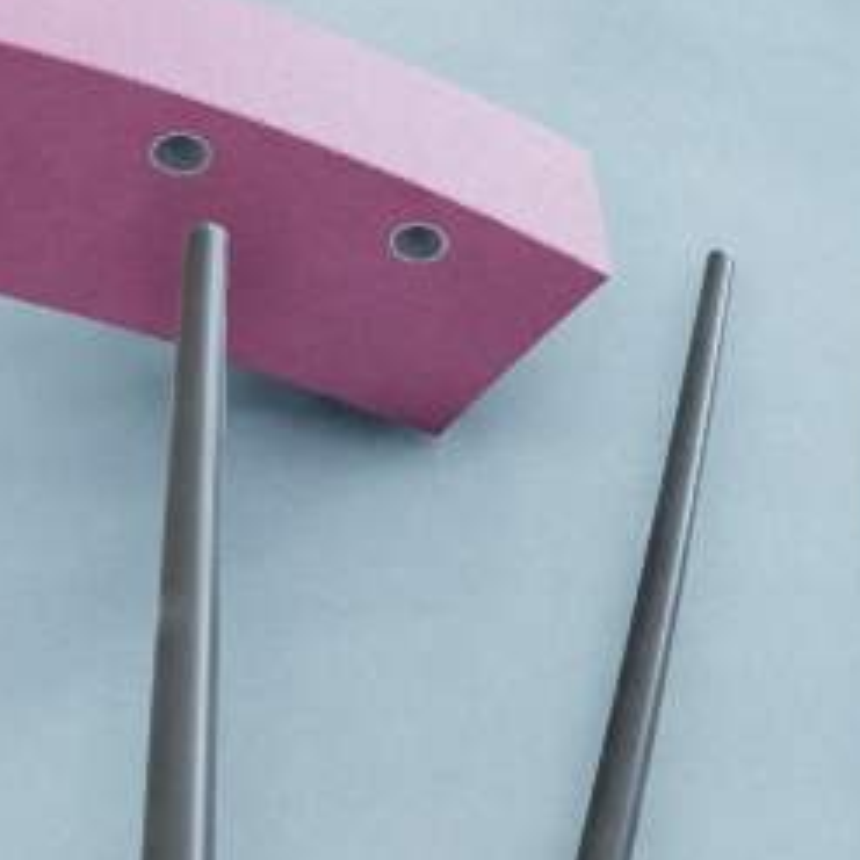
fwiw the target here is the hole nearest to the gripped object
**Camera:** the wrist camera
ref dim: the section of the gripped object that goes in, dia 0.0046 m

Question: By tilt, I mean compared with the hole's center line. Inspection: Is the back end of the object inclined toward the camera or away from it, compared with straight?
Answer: The back end is inclined 4.2° toward the camera.

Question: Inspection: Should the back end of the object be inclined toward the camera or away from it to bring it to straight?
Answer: The back end should be inclined 4.2° away from the camera.

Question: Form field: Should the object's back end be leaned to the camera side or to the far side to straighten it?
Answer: The back end should be leaned 4.2° to the far side.

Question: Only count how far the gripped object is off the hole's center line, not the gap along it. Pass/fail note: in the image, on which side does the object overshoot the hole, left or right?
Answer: Right

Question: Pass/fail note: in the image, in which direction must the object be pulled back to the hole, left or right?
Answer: Left

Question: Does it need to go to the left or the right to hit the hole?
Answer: left

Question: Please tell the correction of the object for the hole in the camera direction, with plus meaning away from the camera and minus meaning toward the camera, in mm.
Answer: -3 mm

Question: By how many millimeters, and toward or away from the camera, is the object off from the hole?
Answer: 3 mm away from the camera.

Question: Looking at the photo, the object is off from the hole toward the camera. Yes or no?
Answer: No
